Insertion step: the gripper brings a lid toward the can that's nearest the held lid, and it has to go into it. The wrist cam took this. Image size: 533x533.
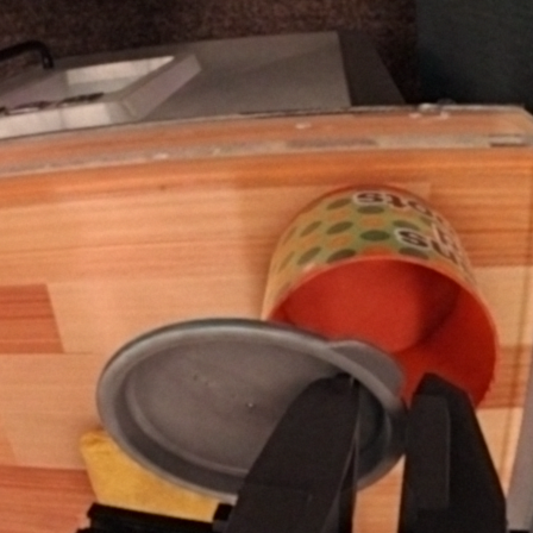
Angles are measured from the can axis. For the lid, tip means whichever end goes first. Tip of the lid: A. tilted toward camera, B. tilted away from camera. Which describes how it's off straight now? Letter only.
A
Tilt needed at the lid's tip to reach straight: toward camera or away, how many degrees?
Away, 16°
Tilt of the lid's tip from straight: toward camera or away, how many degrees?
Toward, 16°
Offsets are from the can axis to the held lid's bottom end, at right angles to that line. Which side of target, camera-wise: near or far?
Near.
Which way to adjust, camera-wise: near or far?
Far.
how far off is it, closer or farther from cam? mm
closer, 8.6 mm
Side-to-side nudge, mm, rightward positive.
28.8 mm
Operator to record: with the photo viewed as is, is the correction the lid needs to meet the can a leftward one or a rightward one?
Rightward
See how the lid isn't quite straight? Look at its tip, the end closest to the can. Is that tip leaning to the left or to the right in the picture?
Right
